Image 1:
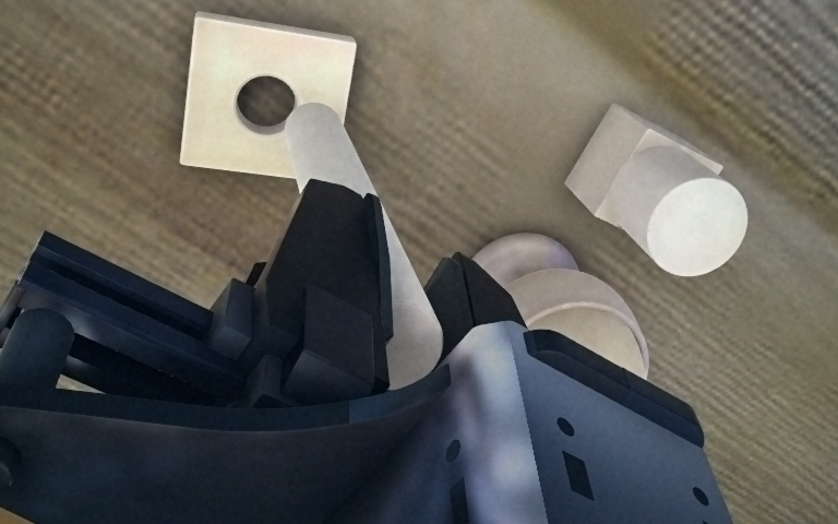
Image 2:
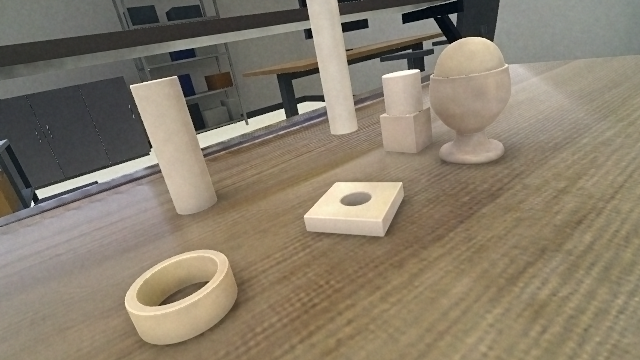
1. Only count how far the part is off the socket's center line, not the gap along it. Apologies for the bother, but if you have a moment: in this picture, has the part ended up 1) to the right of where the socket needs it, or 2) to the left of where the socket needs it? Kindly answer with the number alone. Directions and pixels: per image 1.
1

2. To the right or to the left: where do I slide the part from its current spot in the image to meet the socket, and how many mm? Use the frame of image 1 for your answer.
To the left, 11 mm

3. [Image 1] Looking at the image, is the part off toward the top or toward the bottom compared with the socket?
It's off toward the top of the image.

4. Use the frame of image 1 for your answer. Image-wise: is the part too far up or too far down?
Too far up

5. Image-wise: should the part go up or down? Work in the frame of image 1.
Down
